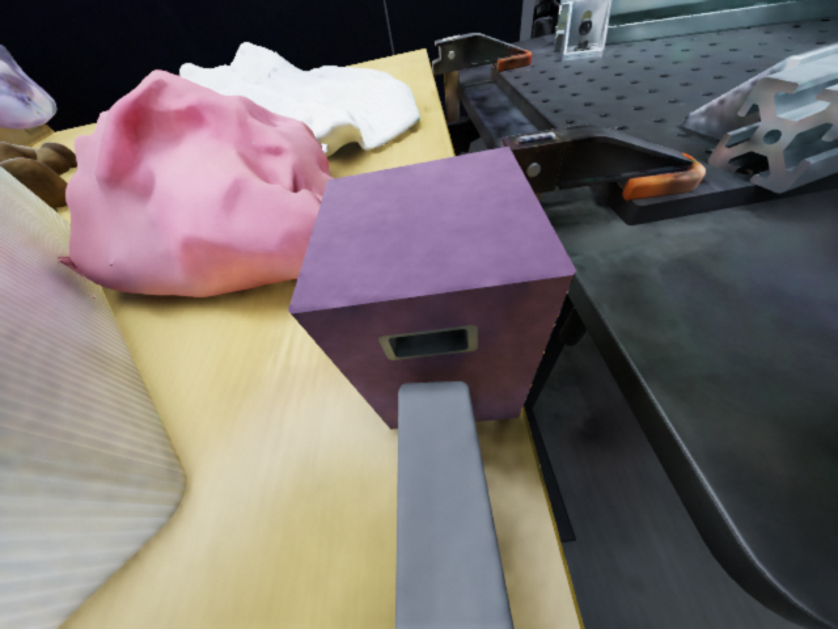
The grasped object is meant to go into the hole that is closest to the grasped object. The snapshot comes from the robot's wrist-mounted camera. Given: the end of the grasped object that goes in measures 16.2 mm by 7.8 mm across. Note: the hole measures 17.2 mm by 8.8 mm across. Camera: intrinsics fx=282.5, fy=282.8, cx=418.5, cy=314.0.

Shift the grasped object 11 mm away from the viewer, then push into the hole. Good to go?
No. That move goes the wrong way. Swing the grasped object's back end 9.7° away from the viewer, pivoting on its leading end. Move the grasped object 11 mm toward the viewer. Then slide it straight in.
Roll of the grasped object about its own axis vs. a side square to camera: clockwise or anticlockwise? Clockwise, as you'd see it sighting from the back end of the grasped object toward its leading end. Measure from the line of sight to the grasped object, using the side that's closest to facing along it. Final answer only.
anticlockwise
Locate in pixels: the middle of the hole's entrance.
(429, 344)
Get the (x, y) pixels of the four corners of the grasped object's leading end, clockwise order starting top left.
(398, 382), (464, 375), (465, 393), (404, 399)
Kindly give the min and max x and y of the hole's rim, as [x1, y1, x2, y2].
[387, 328, 468, 357]
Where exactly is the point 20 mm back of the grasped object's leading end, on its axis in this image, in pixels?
(440, 479)
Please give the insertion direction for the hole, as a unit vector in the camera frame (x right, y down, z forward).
[-0.04, -0.79, 0.61]
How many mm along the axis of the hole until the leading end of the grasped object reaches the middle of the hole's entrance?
6 mm
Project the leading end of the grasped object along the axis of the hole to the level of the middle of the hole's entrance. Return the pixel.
(431, 367)
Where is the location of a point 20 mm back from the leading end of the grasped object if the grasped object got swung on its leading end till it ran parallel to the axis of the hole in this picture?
(440, 483)
